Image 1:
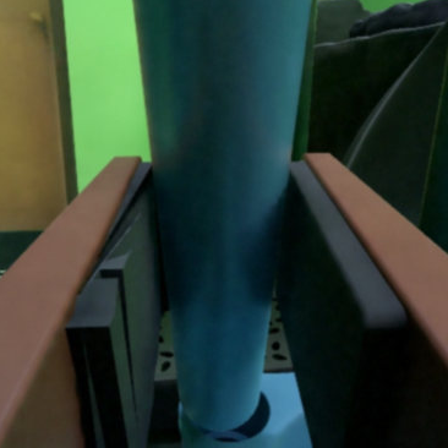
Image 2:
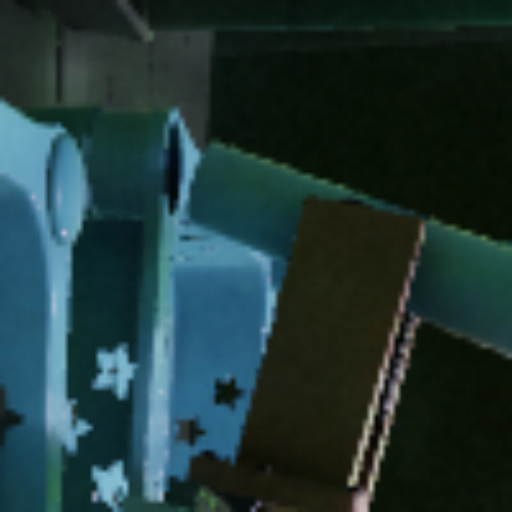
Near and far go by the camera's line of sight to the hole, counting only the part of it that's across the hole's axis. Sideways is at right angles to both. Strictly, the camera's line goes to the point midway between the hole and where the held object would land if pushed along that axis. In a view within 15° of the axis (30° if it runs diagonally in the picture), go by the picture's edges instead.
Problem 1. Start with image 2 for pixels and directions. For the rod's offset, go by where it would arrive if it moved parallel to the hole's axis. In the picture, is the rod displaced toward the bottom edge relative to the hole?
Yes

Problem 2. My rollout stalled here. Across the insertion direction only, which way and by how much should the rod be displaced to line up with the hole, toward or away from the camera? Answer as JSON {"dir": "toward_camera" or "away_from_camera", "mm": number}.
{"dir": "away_from_camera", "mm": 3.5}

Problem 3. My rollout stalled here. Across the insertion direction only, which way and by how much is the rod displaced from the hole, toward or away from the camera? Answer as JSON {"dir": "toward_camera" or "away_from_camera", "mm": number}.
{"dir": "toward_camera", "mm": 3.5}

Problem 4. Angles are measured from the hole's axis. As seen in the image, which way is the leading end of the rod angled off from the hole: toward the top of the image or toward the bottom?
top
